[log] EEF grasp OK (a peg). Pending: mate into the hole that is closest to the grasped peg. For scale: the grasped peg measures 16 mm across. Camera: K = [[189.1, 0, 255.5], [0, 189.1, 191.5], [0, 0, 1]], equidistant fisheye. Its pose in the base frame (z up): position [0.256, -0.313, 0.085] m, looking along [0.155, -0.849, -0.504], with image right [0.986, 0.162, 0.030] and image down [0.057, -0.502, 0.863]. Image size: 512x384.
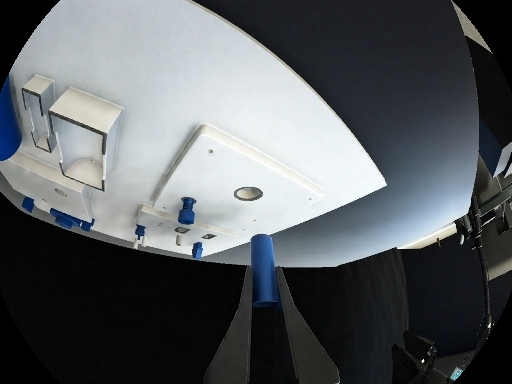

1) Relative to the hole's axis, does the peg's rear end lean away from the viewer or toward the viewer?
toward

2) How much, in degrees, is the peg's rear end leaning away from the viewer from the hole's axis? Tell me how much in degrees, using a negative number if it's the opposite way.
-18

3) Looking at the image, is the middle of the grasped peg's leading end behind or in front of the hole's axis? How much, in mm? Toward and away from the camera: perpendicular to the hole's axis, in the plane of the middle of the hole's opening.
13.8 mm behind

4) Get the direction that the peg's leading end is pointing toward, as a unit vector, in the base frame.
[0.05, -0.31, -0.95]

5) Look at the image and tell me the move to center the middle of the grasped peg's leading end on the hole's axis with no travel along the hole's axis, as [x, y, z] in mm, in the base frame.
[-10.7, 12.1, 0.0]

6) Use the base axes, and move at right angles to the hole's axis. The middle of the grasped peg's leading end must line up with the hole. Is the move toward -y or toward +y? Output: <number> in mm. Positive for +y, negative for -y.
+12.1

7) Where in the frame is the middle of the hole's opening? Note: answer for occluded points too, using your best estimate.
(248, 194)

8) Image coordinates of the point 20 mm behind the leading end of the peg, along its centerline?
(262, 263)

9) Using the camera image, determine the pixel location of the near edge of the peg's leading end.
(261, 233)

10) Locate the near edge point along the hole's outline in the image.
(247, 188)

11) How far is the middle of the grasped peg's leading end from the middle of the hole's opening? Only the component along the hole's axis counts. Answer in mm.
30.8 mm

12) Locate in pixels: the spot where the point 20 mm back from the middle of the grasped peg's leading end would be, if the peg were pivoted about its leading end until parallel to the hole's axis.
(262, 266)

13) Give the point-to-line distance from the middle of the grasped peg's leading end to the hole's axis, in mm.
16.2
